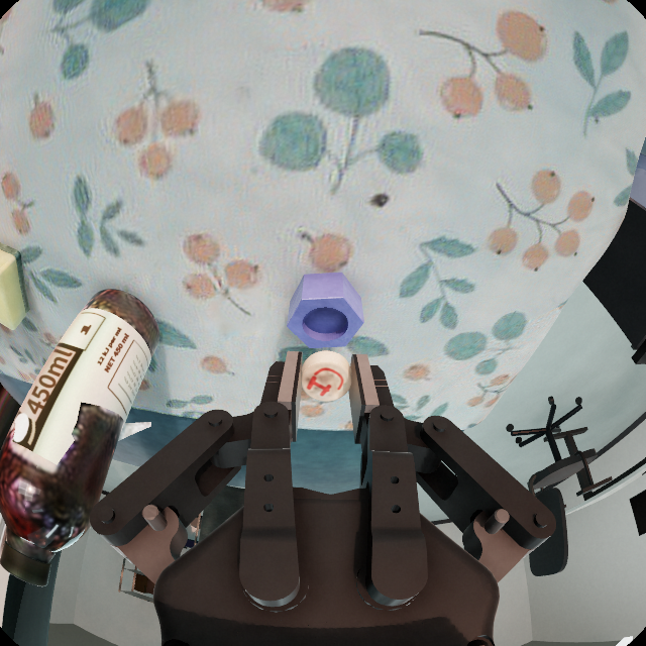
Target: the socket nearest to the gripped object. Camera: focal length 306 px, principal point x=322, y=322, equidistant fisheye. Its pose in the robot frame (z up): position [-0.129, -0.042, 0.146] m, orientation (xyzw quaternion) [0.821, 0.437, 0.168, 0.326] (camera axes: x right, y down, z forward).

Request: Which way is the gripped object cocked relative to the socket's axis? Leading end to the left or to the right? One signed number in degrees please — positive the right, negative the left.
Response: 0

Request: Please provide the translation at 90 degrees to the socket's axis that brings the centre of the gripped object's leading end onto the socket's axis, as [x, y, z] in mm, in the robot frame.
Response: [-0.5, -0.4, 0.0]

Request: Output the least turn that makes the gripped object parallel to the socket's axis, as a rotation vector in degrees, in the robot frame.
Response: [10, 15, 0]

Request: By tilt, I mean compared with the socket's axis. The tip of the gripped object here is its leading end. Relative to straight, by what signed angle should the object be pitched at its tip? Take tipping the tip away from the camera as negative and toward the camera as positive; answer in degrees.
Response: +18°
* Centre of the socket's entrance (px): x=325, y=325
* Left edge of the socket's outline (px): x=302, y=324
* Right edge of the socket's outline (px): x=348, y=325
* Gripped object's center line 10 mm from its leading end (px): x=326, y=382
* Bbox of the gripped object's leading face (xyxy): [302, 349, 350, 389]
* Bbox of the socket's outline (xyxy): [302, 307, 348, 340]
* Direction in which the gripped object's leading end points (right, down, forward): [0.01, -0.43, 0.90]
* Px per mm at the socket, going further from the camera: 1.3

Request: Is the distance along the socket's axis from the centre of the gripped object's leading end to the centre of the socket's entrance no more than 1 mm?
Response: No
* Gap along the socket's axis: 0.0318 m
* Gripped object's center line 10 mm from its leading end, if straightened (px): x=326, y=387
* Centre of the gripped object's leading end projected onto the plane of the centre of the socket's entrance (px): x=326, y=325
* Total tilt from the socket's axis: 18°
